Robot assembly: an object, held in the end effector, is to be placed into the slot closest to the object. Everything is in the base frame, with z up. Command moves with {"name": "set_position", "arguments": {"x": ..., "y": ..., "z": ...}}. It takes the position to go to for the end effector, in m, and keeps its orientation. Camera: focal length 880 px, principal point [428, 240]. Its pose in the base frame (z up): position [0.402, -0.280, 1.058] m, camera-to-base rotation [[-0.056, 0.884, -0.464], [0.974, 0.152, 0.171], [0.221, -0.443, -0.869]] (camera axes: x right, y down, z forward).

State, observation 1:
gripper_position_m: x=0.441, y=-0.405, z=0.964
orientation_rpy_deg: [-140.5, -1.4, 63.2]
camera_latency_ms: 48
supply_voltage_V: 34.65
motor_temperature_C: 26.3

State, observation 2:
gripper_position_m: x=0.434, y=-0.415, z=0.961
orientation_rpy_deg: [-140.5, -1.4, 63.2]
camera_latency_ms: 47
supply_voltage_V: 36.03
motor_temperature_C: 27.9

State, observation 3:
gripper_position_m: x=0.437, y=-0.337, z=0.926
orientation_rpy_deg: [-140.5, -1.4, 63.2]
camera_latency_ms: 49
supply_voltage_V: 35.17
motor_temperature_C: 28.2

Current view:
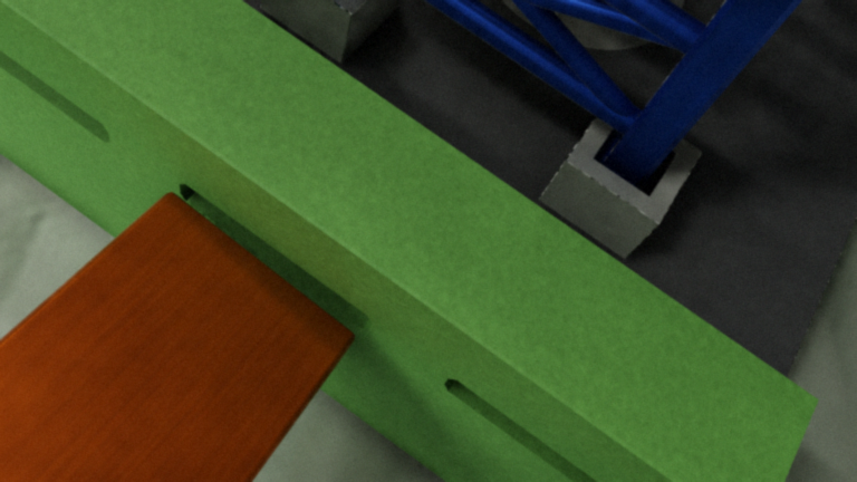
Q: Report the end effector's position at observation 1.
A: x=0.441, y=-0.405, z=0.964
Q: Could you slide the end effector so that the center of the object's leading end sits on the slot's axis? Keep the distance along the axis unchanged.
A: {"name": "set_position", "arguments": {"x": 0.437, "y": -0.337, "z": 0.926}}
